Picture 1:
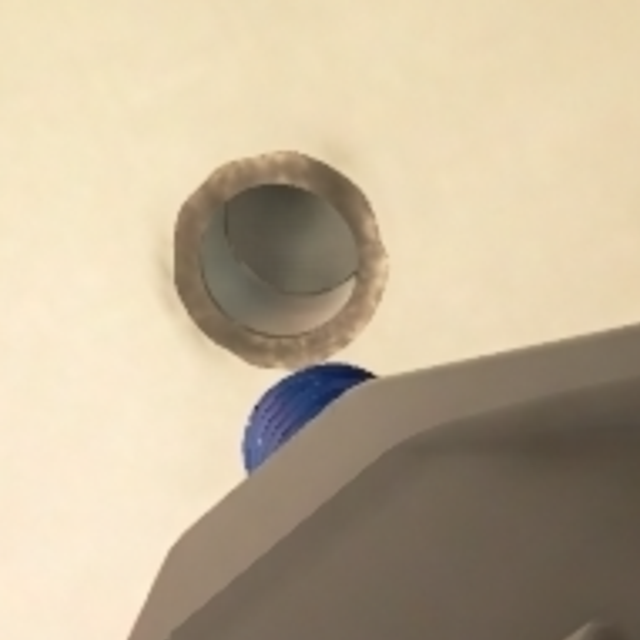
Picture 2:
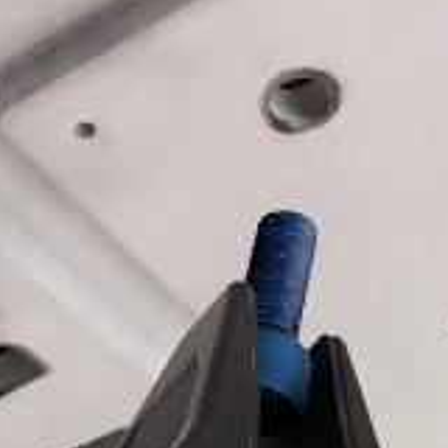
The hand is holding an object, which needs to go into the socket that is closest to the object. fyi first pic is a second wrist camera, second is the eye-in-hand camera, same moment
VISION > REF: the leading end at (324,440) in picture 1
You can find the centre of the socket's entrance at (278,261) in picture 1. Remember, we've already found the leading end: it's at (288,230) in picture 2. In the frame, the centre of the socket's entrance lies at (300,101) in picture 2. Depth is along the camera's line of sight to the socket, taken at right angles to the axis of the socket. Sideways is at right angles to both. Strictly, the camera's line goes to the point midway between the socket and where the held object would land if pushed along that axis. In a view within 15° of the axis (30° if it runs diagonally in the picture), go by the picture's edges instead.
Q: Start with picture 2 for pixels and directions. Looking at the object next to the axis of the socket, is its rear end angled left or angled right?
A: left
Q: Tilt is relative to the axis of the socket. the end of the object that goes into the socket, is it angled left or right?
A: right
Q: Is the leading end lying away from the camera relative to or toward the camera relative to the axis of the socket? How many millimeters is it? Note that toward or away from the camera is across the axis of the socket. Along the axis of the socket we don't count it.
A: toward, 2 mm
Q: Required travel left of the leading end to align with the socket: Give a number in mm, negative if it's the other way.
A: -6
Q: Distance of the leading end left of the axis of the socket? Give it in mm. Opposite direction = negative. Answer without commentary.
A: 6
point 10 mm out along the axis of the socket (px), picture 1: (252,312)
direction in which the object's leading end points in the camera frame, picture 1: [-0.12, -0.29, 0.95]
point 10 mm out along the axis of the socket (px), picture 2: (311,145)
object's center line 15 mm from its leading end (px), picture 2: (268,321)
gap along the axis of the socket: 26 mm
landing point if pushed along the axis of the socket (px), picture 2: (260,103)
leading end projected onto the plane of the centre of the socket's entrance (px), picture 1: (380,282)
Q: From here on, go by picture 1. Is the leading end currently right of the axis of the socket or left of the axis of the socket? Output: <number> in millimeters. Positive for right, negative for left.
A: 6
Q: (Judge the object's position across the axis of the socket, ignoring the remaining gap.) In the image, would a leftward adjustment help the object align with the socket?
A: Yes
